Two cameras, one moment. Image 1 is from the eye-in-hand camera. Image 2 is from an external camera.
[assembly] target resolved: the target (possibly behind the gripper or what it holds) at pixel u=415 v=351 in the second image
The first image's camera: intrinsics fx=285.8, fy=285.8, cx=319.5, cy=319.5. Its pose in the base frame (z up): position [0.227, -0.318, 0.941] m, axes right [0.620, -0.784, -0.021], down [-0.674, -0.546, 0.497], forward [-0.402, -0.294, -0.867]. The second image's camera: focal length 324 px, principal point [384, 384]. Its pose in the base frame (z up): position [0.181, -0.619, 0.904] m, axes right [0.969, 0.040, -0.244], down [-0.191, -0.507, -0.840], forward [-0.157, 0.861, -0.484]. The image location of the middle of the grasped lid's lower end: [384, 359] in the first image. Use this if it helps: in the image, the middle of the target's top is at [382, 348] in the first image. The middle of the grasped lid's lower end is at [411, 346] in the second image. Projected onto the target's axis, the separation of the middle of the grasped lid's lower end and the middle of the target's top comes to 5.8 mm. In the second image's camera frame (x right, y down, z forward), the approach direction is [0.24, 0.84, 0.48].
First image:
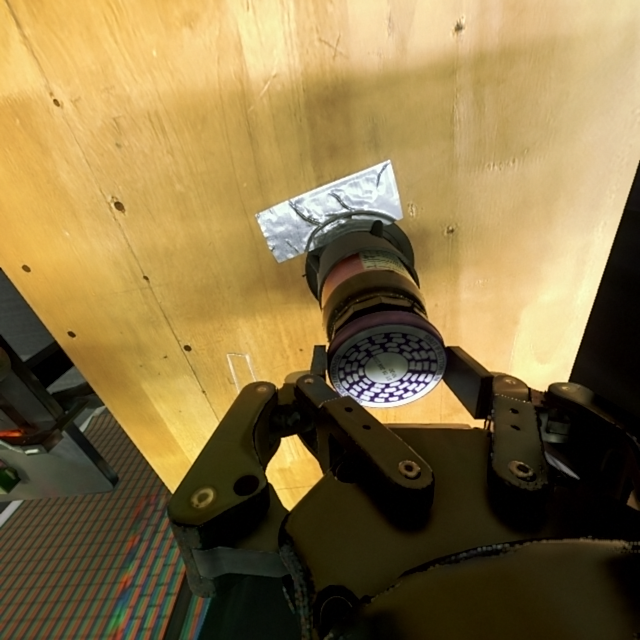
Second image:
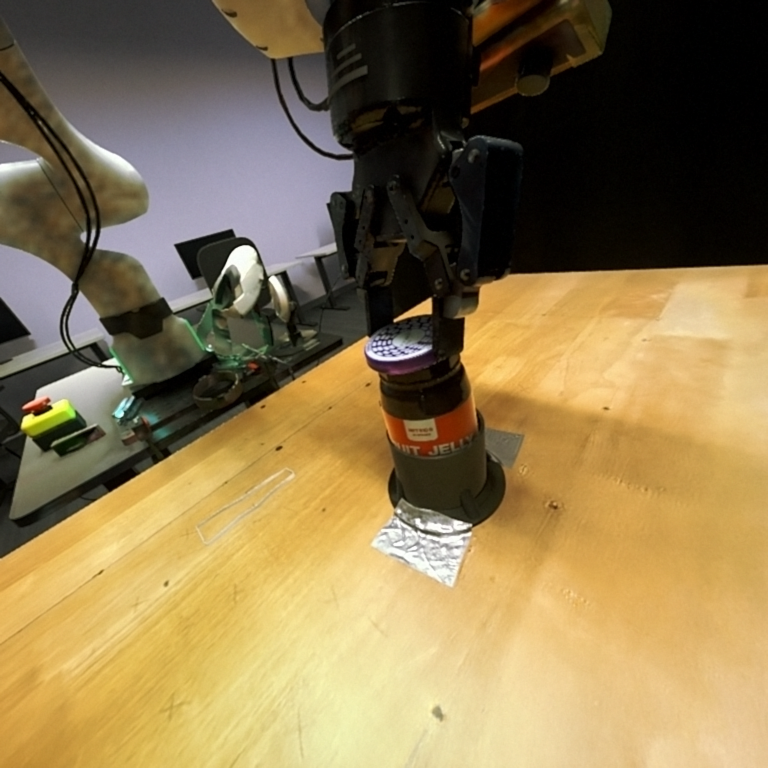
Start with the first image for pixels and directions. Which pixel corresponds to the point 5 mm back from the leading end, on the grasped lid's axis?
[385, 365]
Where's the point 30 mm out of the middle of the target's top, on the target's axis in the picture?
[392, 384]
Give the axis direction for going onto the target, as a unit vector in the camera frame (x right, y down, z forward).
[0.02, -0.50, 0.87]
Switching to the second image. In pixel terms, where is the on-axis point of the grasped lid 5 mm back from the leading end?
[409, 340]
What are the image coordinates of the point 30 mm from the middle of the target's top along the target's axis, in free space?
[407, 312]
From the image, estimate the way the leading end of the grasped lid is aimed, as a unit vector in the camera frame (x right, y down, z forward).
[0.31, 0.79, 0.52]
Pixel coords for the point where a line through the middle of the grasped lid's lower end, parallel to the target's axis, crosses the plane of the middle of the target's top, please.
[412, 354]
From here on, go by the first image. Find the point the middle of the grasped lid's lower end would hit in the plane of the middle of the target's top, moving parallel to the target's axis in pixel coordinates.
[382, 353]
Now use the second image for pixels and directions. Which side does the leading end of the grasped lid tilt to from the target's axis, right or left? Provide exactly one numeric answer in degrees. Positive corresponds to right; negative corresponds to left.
4
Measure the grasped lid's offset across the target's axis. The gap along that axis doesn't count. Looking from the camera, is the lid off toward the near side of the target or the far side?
Near side
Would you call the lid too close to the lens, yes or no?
Yes
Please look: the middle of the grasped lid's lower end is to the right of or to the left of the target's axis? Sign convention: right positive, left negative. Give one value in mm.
-2
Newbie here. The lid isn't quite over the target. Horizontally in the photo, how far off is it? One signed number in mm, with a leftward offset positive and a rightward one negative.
+2 mm
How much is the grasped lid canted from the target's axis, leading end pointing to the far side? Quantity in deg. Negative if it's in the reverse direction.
3
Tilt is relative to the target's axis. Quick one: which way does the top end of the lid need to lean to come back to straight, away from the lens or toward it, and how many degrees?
Away from the lens, 3°
